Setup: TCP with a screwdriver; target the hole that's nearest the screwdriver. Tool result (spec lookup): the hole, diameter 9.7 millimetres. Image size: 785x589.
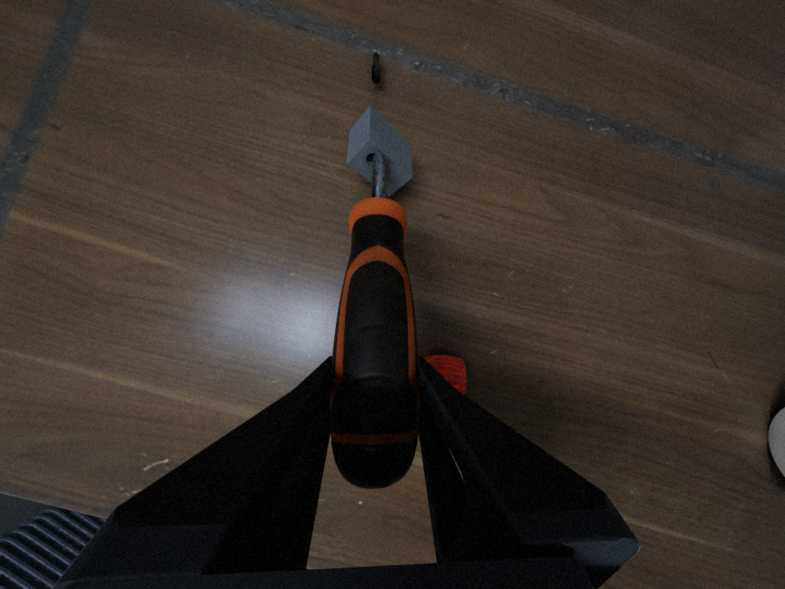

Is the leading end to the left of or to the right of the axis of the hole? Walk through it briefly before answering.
Leading end at (379, 158), hole at (373, 160)
Gap along the axis ≈ 4.2 mm
Pushed straight in, it lands at (379, 154)
Its miss has a component of 6.0 px to the right
Scale that way ≈ 1.52 px/mm
Offset = 6.0 / 1.52 = 3.9 mm
=> right
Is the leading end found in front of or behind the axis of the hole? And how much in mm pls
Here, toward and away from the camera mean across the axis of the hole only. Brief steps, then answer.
Leading end at (379, 158), hole at (373, 160)
Gap along the axis ≈ 4.2 mm
Pushed straight in, it lands at (379, 154)
Its miss has a component of 6.2 px toward the viewer
Scale that way ≈ 1.39 px/mm
Offset = 6.2 / 1.39 = 4.5 mm
=> in front, 4.5 mm
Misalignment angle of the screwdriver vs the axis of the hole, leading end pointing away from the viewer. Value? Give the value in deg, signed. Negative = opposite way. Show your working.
If it were straight, the screwdriver would be seen about 37° from end-on
It's seen about 36° from end-on
Its rear end leans 37 - 36 = 1° toward the viewer, so its leading end points away from the viewer
=> 1
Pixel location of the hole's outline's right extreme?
(380, 160)
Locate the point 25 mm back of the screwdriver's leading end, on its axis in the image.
(378, 186)
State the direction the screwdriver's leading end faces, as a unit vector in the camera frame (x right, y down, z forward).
[-0.01, -0.91, 0.41]
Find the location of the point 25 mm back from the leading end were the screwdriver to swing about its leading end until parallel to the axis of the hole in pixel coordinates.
(378, 186)
